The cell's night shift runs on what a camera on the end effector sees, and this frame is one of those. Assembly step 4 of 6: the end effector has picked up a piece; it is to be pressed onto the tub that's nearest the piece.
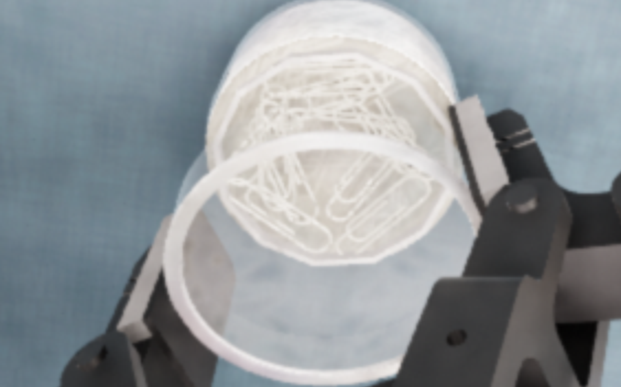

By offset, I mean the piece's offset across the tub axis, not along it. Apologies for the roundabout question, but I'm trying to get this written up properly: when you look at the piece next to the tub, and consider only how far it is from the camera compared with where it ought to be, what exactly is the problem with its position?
It's too far from the camera
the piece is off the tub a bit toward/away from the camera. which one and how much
away, 3.3 mm
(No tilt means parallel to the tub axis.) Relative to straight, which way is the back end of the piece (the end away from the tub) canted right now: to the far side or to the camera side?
Far side
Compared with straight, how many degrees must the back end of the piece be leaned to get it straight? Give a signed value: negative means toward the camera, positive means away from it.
-5.9°
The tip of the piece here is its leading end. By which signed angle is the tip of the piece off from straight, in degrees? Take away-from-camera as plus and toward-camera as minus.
-5.9°
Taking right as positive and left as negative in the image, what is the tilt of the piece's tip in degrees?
-4.2°
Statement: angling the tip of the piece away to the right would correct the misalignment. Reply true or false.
true
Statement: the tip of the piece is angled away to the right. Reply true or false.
false
